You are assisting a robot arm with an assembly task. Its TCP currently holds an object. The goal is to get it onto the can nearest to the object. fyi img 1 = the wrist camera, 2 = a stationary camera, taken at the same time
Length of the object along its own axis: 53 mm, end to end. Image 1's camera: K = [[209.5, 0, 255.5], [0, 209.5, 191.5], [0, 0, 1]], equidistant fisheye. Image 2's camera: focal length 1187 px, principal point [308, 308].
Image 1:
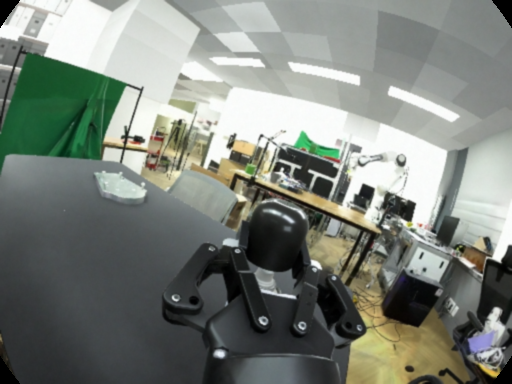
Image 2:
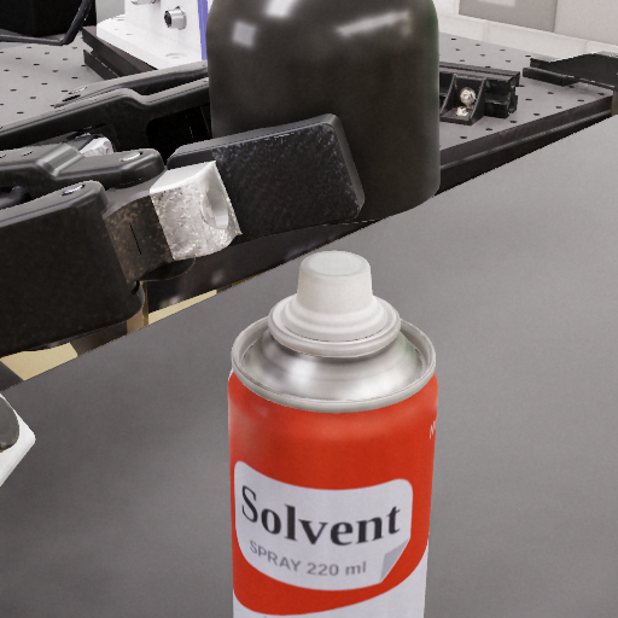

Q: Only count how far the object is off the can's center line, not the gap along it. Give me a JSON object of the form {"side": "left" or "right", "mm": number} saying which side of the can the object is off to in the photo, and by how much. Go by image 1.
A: {"side": "left", "mm": 5.3}
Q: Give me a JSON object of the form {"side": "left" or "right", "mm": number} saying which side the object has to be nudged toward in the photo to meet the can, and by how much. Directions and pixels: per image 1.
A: {"side": "right", "mm": 5.3}
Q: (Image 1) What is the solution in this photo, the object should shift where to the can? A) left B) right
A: B
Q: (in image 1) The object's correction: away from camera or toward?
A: Away from the camera.
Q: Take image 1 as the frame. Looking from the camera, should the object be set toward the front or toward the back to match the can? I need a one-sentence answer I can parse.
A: It should be set toward the back.
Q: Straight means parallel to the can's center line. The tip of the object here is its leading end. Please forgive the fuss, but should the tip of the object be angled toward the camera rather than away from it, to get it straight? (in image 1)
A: Yes
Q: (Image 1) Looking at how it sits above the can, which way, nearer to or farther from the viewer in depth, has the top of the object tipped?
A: Toward the viewer
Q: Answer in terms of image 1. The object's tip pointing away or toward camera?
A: away
